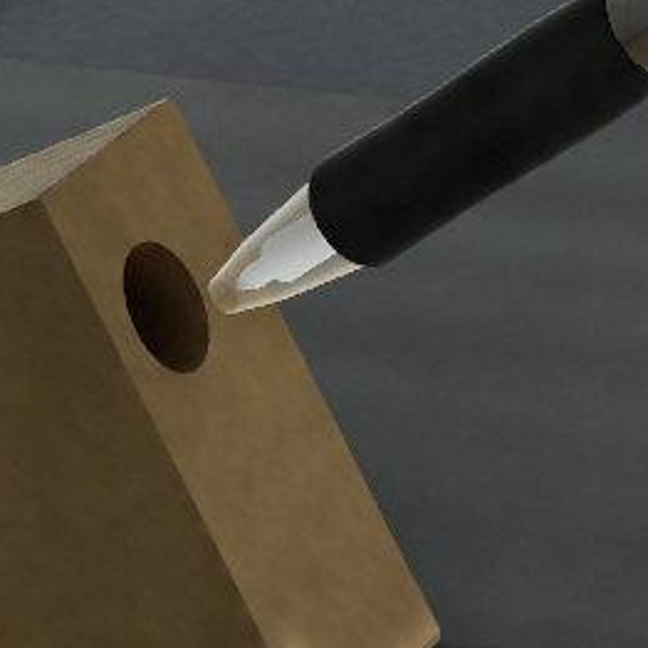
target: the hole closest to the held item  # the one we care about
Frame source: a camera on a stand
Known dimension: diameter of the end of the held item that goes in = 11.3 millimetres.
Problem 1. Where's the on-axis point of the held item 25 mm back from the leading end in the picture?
(409, 177)
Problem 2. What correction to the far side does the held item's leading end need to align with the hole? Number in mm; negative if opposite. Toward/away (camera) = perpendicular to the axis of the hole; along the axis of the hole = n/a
-4.9
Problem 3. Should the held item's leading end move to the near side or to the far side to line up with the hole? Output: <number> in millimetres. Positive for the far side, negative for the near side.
-4.9
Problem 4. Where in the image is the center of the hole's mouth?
(166, 307)
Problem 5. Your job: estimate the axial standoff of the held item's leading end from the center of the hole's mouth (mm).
3.1
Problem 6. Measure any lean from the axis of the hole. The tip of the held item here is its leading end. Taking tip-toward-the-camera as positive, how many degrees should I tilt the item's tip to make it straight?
5 degrees
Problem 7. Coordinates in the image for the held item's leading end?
(223, 296)
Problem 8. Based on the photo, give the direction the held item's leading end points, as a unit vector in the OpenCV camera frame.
[-0.68, 0.42, 0.60]
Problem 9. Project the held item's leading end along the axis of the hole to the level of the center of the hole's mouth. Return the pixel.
(196, 306)
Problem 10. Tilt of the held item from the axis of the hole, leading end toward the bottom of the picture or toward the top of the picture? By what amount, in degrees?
9° down
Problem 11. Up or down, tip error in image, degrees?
Down 9°
